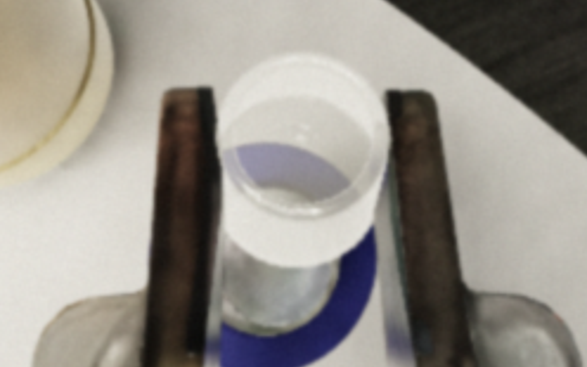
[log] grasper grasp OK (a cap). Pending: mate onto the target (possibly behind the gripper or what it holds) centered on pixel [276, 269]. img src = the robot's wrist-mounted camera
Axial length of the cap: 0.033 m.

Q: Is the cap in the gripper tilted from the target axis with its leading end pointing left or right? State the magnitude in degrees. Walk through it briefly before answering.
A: Leading end at (296, 178)
30 mm back along its center line: (302, 137)
If it were straight, that would be at (315, 164)
The difference has a component of 13.0 px left
At about 8.14 px/mm, that's 13.0 / 8.14 = 1.6 mm
Its back end leans asin(1.6 / 30) = 3° that way, so its leading end points right
Answer: 3° right

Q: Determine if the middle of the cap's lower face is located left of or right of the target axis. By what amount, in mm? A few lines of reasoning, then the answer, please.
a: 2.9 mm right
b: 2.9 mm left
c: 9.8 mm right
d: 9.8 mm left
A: Leading end at (296, 178), target at (276, 269)
Gap along the axis ≈ 3.1 mm
Pushed straight on, it lands at (294, 179)
Its miss has a component of 18.1 px right
Scale that way ≈ 6.25 px/mm
Offset = 18.1 / 6.25 = 2.9 mm
Answer: a

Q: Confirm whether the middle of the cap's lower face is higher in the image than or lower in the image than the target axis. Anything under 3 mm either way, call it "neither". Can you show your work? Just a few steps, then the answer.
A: Leading end at (296, 178), target at (276, 269)
Gap along the axis ≈ 3.1 mm
Pushed straight on, it lands at (294, 179)
Its miss has a component of 90.8 px up in the image
Scale that way ≈ 6.41 px/mm
Offset = 90.8 / 6.41 = 14.2 mm
Answer: higher

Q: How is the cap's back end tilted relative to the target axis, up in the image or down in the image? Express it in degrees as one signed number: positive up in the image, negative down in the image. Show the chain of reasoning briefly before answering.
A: Leading end at (296, 178)
30 mm back along its center line: (302, 137)
If it were straight, that would be at (315, 164)
The difference has a component of 27.5 px up in the image
At about 8.21 px/mm, that's 27.5 / 8.21 = 3.3 mm
Its back end leans asin(3.3 / 30) = 6° that way, so its leading end points down in the image
Answer: 6
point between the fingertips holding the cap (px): (299, 120)
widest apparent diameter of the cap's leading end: 175 px
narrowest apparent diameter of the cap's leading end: 172 px
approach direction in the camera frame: [-0.06, 0.21, 0.98]
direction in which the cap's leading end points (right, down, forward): [-0.01, 0.32, 0.95]
